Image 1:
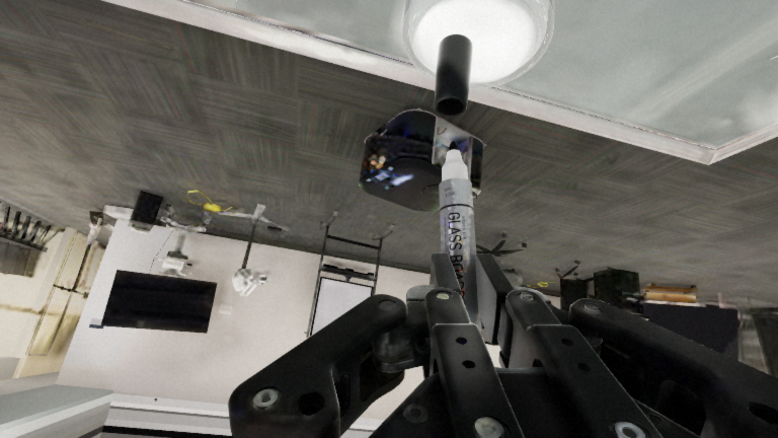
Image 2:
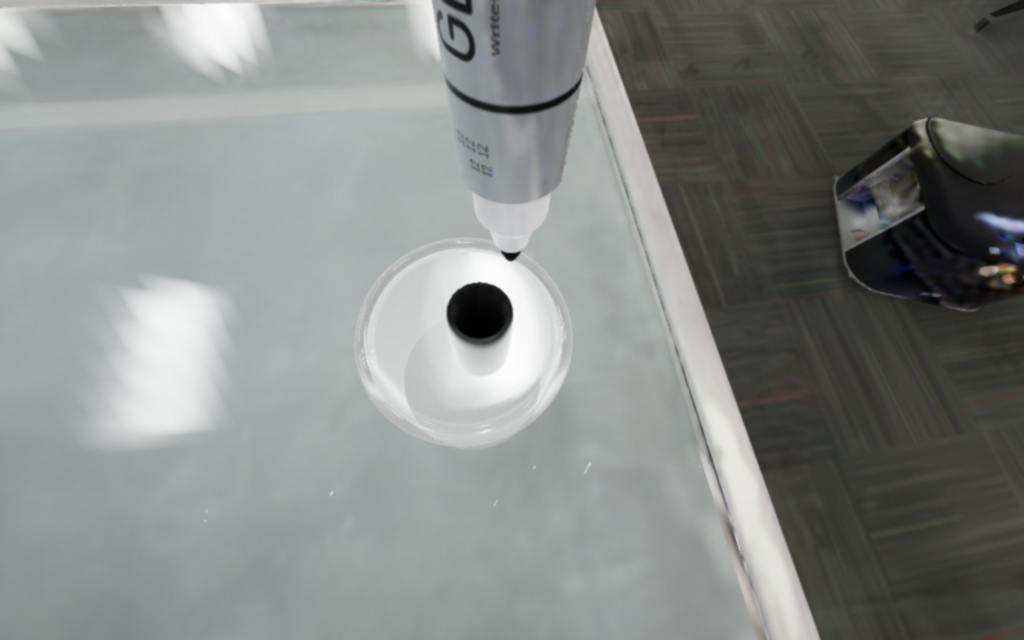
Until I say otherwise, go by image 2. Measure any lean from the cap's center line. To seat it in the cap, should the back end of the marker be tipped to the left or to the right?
right
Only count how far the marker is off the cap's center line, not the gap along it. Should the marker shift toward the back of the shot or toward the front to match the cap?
Toward the front
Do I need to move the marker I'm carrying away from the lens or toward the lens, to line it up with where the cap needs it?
I need to move it toward the lens.
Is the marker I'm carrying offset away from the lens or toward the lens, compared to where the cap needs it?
It's offset away from the lens.
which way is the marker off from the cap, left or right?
right
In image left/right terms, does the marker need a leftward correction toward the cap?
Yes
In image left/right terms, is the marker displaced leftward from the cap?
No
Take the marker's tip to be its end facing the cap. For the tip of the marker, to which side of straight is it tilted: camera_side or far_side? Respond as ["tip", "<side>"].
["tip", "camera_side"]
